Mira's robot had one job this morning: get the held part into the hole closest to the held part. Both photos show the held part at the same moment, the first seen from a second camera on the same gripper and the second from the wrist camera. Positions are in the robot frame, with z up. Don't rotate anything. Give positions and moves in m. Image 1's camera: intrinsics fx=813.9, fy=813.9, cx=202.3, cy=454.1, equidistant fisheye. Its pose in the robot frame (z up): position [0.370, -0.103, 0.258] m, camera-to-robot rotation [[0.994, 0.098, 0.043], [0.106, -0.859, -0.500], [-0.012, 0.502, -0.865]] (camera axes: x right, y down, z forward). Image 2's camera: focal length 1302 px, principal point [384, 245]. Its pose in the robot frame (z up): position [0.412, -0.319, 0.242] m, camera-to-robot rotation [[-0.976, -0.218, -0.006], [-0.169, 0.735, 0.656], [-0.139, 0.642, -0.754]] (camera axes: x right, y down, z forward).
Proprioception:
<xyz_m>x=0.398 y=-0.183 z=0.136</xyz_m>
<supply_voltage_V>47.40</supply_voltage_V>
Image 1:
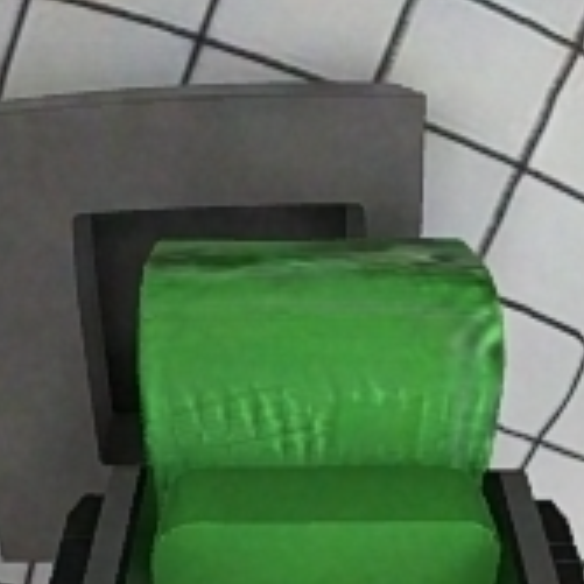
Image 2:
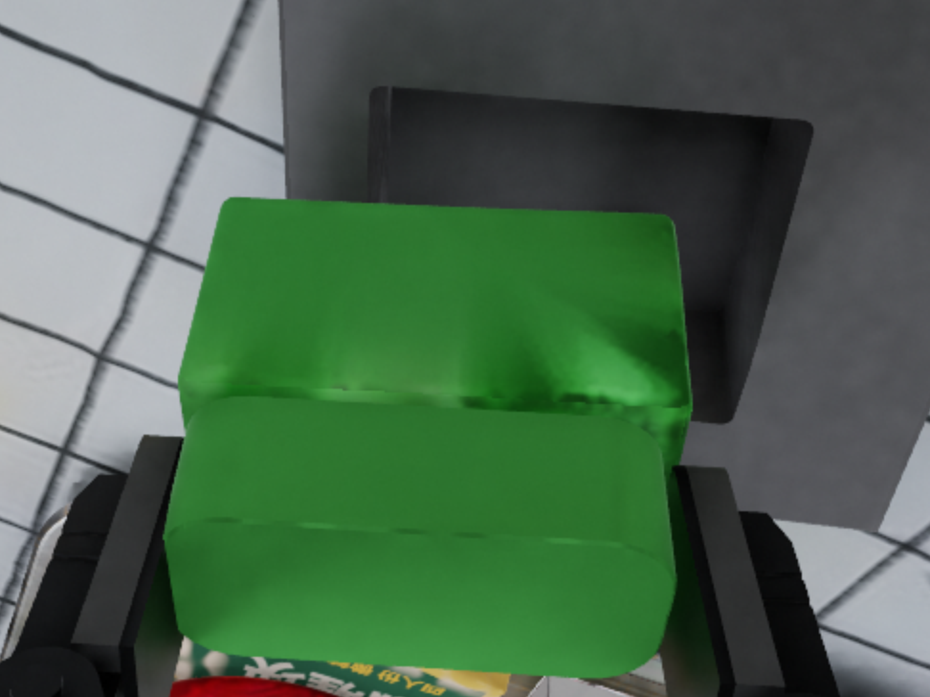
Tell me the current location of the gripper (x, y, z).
x=0.398 y=-0.183 z=0.136
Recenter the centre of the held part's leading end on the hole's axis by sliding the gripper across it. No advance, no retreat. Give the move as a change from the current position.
x=-0.019 y=-0.003 z=0.000
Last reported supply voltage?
47.40 V
